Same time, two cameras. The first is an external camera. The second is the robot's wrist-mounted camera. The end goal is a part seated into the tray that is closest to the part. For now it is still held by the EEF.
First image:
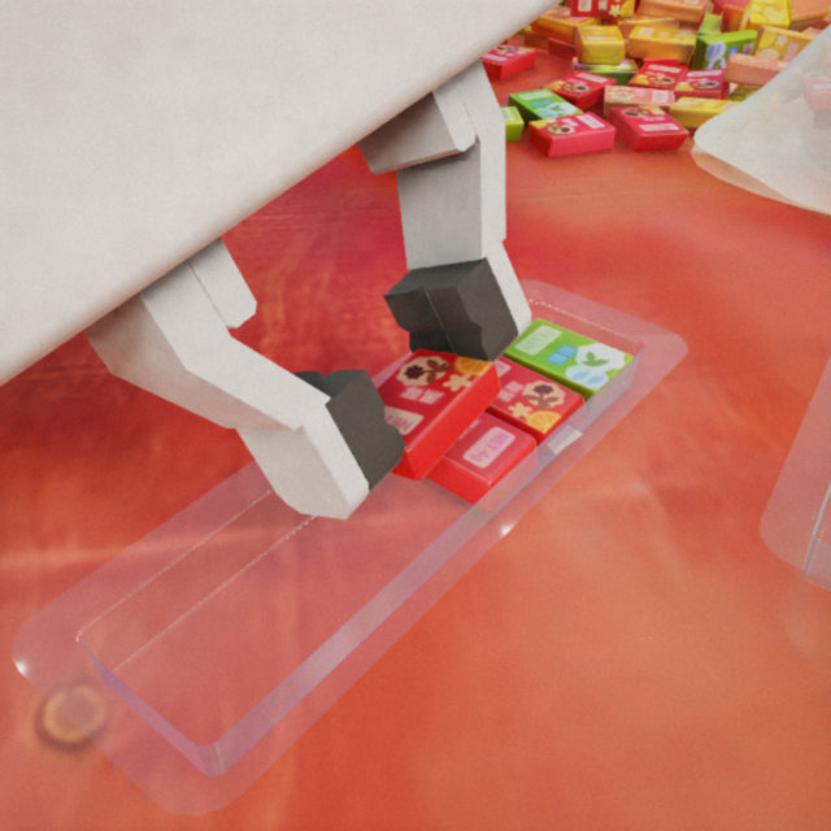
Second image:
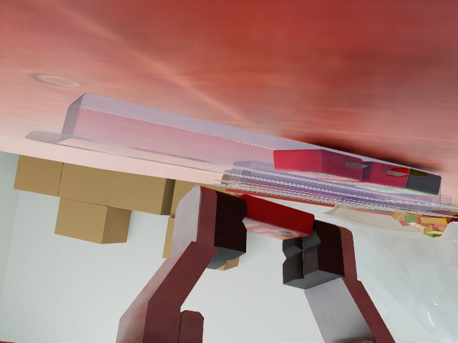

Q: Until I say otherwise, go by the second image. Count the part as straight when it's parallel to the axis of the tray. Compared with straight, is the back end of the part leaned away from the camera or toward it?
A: Toward the camera

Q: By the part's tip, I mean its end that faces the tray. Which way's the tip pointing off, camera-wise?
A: Away from the camera.

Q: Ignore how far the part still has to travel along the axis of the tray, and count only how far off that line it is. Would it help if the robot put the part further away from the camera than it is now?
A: No

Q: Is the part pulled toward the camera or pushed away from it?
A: pushed
